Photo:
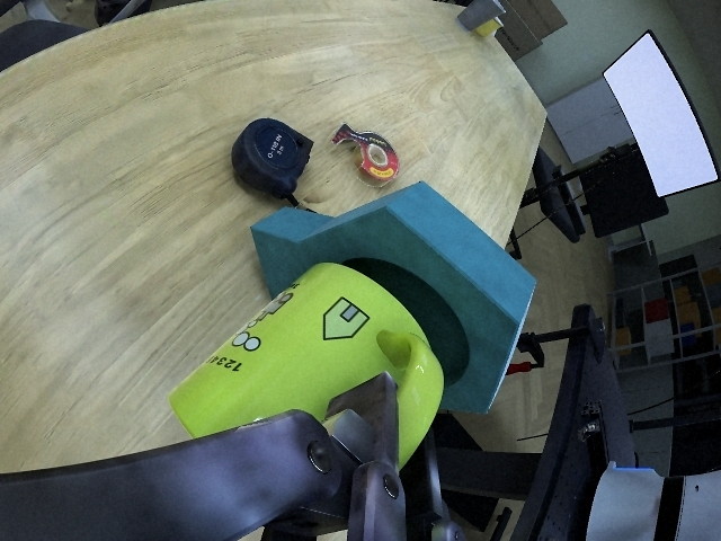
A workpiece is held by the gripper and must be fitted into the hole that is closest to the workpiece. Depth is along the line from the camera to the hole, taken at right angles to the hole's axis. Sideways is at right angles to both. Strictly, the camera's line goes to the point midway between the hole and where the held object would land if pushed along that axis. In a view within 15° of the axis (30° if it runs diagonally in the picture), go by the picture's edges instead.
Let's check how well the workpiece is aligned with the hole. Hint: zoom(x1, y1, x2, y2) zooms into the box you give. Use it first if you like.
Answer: zoom(210, 160, 520, 470)
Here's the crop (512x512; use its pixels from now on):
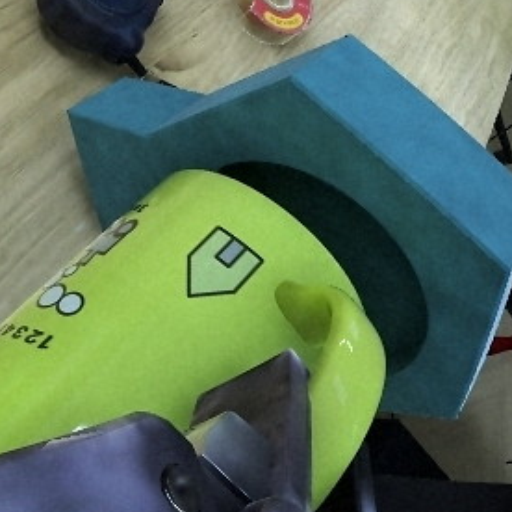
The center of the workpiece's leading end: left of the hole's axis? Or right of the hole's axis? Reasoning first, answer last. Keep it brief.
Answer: Leading end at x=256, y=274, hole at x=298, y=282
Gap along the axis ≈ 5.5 mm
Pushed straight in, it lands at x=266, y=264
Its miss has a component of 36.6 px left
Scale that way ≈ 3.09 px/mm
Offset = 36.6 / 3.09 = 11.8 mm
So: left
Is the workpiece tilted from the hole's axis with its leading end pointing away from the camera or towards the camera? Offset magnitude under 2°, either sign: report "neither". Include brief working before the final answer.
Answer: If it were straight, the workpiece would be seen about 57° from end-on
It's seen about 65° from end-on
Its back end leans 65 - 57 = 8° away from the camera, so its leading end points towards the camera
So: towards
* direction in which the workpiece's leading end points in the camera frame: [0.62, -0.59, 0.52]
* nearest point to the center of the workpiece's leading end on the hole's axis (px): x=289, y=293
